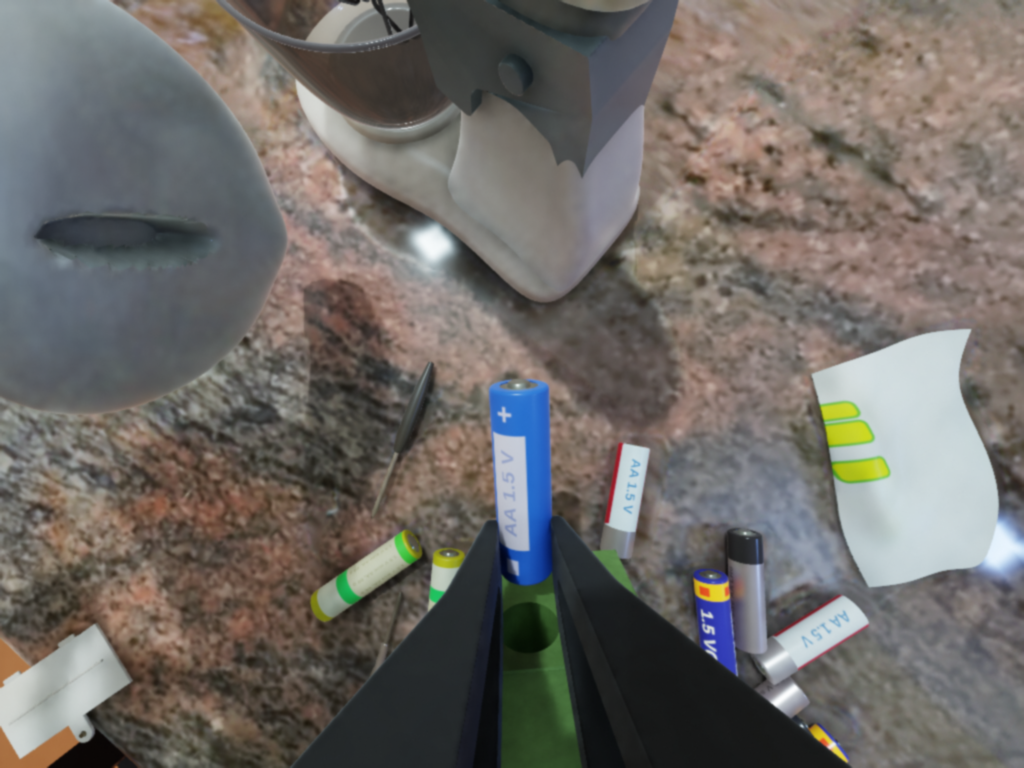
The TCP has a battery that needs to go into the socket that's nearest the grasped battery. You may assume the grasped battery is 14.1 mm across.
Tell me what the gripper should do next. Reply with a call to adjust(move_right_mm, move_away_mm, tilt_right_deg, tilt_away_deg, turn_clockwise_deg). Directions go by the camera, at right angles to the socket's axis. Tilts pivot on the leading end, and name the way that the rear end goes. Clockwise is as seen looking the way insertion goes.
adjust(-0.3, 0.5, -1, 0, 0)
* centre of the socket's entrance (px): [528, 625]
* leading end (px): [526, 568]
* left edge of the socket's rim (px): [497, 627]
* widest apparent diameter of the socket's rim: 62 px
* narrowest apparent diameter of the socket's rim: 51 px
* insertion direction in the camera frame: [0.05, 0.97, 0.23]
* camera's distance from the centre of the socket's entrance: 12.8 cm
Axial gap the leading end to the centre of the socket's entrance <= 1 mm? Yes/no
no
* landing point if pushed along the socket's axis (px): [529, 627]
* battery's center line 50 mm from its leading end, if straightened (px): [516, 382]
